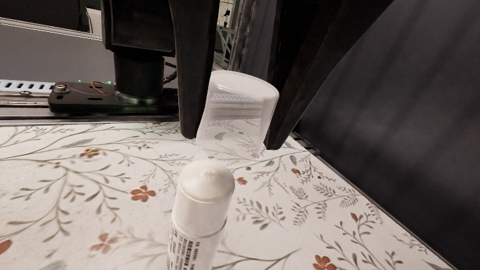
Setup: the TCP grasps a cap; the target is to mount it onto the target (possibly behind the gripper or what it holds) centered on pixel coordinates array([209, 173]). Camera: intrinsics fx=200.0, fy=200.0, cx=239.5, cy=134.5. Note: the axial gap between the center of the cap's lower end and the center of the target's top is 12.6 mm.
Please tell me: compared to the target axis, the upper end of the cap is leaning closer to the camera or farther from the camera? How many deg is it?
Closer, 1°
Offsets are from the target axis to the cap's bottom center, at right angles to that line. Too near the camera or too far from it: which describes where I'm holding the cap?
Too far from it.
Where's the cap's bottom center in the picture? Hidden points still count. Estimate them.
(228, 143)
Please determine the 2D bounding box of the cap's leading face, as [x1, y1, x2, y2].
[195, 126, 259, 164]
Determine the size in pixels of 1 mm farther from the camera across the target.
1.7
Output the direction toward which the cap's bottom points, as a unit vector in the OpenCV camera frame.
[-0.25, 0.83, 0.50]
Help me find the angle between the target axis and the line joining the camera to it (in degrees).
49°
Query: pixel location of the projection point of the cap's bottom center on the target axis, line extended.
(214, 148)
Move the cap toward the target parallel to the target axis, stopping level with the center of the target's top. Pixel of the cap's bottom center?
(222, 167)
